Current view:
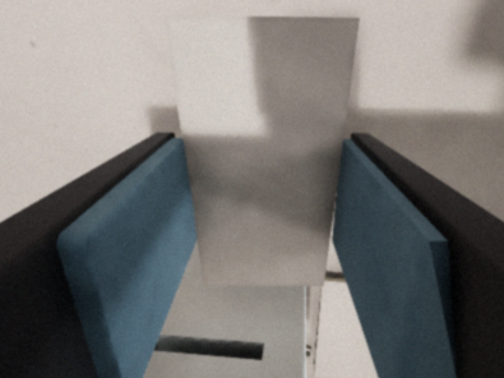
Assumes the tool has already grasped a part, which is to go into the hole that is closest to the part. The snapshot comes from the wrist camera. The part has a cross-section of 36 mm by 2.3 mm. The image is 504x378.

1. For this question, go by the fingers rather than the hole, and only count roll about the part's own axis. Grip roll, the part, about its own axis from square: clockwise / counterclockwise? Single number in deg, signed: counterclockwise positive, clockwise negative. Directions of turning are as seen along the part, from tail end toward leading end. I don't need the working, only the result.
0
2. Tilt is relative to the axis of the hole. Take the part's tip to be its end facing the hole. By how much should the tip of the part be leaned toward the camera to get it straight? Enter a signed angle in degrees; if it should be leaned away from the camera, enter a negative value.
3°
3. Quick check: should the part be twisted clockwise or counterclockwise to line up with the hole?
clockwise
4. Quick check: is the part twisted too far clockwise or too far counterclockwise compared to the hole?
counterclockwise
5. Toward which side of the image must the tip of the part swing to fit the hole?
Right
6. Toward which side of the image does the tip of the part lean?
Left
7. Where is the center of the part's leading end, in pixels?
[264, 282]
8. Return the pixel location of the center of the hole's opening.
[204, 346]
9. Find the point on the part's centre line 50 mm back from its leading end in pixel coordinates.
[263, 127]
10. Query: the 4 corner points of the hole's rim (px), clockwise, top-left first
[153, 333], [264, 343], [261, 360], [145, 349]
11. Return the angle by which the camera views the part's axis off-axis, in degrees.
39°
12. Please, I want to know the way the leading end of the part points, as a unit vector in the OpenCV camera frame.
[-0.01, 0.89, 0.45]
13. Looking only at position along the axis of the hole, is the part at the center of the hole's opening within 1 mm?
No
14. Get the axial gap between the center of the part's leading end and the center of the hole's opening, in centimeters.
2.40 cm
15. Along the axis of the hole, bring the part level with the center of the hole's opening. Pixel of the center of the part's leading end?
[268, 334]
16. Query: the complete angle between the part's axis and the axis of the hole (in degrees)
4°
